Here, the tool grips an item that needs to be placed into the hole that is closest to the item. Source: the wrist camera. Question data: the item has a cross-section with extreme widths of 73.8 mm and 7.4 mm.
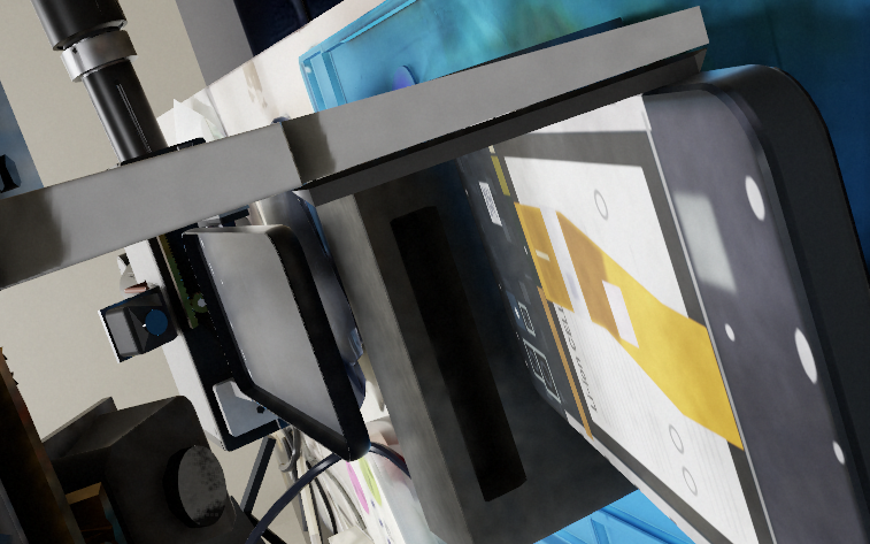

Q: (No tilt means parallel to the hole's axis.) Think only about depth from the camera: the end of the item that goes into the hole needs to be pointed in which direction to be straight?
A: Toward the camera
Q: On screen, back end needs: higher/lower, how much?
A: Higher, 7°
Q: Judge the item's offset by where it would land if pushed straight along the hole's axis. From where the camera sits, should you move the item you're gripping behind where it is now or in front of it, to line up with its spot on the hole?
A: In front
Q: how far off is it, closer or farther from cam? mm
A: farther, 1.1 mm
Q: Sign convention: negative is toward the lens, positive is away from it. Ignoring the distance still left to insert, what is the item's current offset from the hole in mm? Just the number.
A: 1.1
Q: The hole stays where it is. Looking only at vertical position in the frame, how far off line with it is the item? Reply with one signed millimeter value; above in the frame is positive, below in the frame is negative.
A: +28.0 mm
